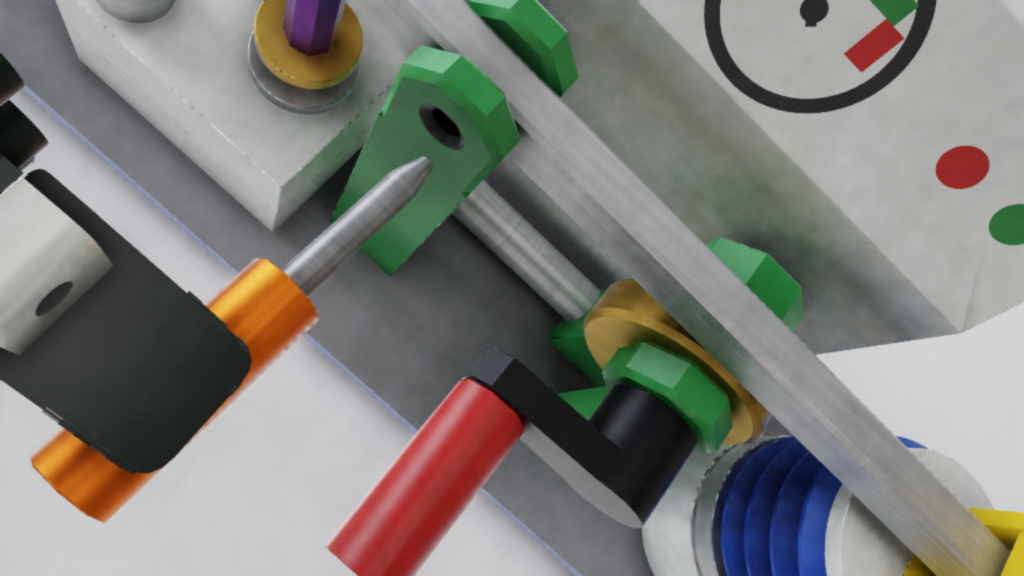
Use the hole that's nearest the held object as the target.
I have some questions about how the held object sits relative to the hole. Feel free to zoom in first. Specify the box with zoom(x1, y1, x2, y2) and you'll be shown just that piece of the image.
zoom(280, 10, 540, 270)
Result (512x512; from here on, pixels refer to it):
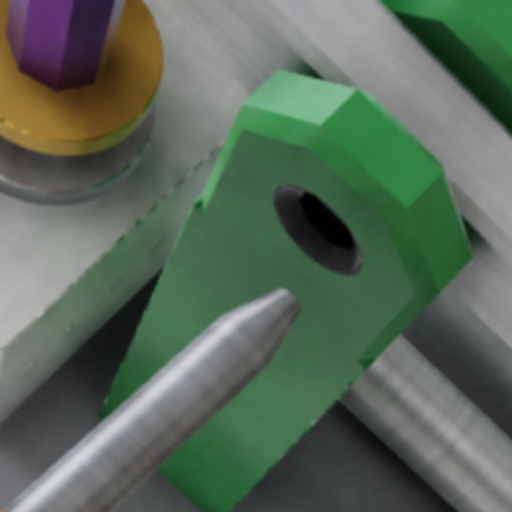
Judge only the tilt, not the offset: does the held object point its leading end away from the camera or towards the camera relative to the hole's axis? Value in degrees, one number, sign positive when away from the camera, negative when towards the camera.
1.3
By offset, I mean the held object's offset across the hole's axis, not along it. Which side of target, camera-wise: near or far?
Near.
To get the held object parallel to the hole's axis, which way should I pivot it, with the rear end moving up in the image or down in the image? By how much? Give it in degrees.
down, 2.7°
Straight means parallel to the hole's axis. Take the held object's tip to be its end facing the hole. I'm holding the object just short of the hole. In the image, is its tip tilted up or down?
Down
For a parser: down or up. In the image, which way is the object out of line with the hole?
down
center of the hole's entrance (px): (317, 230)
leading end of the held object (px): (289, 300)
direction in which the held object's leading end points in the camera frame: [0.63, -0.67, 0.39]
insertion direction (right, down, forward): [0.61, -0.71, 0.36]
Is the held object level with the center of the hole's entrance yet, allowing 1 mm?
no
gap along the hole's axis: 7 mm
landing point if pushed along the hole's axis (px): (341, 248)
